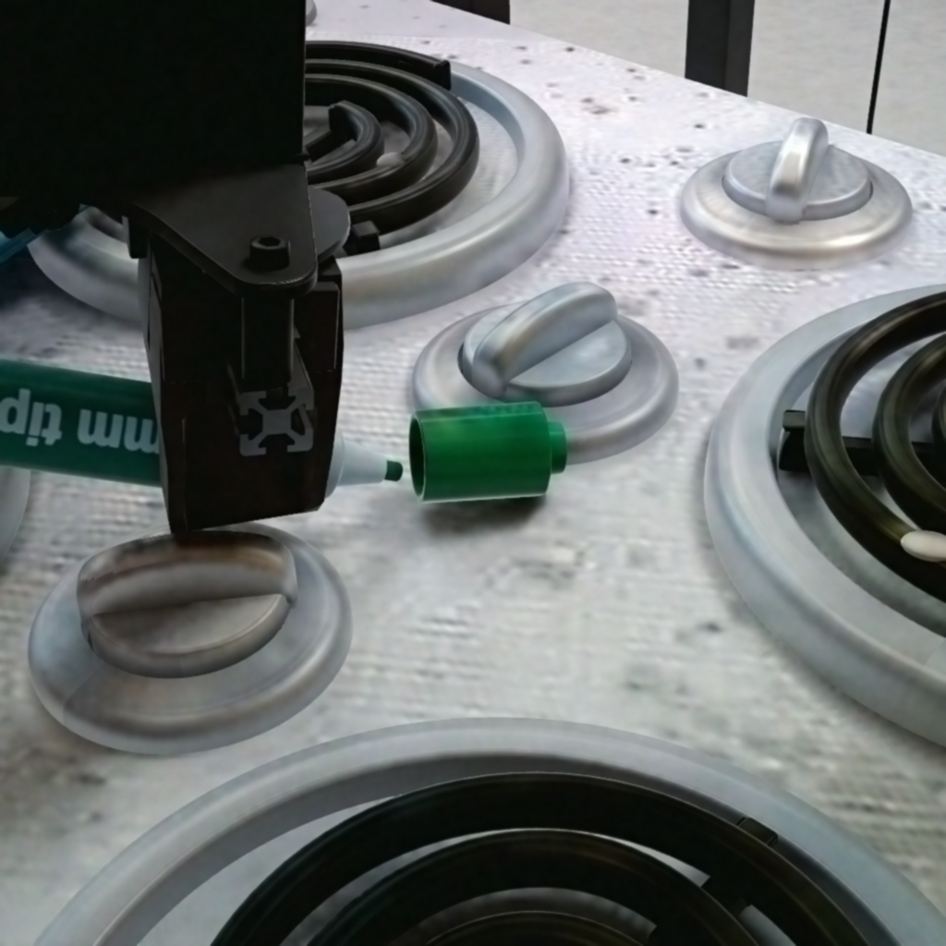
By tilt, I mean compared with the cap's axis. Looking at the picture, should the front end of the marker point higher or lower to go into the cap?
higher
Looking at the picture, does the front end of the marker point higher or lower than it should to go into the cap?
lower
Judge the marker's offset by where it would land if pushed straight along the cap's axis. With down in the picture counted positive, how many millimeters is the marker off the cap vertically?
2.5 mm
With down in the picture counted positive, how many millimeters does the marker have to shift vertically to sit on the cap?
-2.5 mm
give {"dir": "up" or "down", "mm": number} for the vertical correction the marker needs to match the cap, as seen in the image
{"dir": "up", "mm": 2.5}
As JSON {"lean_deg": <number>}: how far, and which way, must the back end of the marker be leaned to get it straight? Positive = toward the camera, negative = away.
{"lean_deg": -13}
